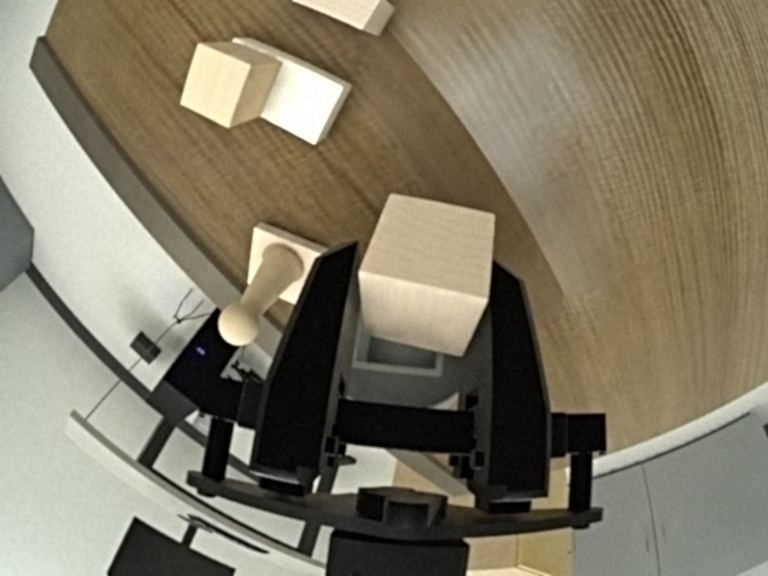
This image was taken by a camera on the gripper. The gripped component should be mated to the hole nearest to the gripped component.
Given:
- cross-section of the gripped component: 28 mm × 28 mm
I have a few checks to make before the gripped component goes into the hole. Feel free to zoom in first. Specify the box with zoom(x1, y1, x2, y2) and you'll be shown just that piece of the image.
zoom(330, 180, 550, 400)
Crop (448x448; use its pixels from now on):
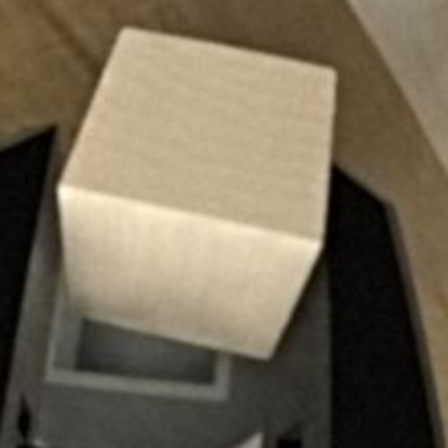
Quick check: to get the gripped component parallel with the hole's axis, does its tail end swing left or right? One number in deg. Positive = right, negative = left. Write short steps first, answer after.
Leading end at [188, 254]
20 mm back along its center line: [204, 165]
If it were straight, that would be at [180, 189]
The difference has a component of 29.6 px right
At about 8.25 px/mm, that's 29.6 / 8.25 = 3.6 mm
Its tail end leans asin(3.6 / 20) = 10° that way, so its leading end points left
Answer: -10
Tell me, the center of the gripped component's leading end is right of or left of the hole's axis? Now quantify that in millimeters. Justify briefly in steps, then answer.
Leading end at [188, 254], hole at [142, 300]
Gap along the axis ≈ 29.1 mm
Pushed straight in, it lands at [196, 316]
Its miss has a component of 49.0 px right
Scale that way ≈ 5.44 px/mm
Offset = 49.0 / 5.44 = 9.0 mm
Answer: 9.0 mm right
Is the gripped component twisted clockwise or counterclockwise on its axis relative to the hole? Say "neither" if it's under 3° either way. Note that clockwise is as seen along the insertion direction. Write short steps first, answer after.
Across its leading end, its midline runs from [95, 234] to [283, 275]
Matched to the hole, that would run from [93, 241] to [283, 267]
So it's rolled about 6° clockwise
Answer: clockwise
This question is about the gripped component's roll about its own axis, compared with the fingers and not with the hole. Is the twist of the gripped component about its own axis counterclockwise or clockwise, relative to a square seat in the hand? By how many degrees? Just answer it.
9° clockwise
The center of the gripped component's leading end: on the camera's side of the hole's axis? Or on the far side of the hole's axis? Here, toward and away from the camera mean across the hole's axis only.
camera's side
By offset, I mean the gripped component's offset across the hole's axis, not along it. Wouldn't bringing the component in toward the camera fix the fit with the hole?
No
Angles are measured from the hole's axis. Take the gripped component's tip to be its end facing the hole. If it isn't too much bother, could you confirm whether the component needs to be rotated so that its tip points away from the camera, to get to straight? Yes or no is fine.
Yes
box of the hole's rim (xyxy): [51, 222, 228, 386]
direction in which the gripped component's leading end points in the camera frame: [0.00, 0.58, 0.81]
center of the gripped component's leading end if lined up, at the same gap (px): [121, 235]
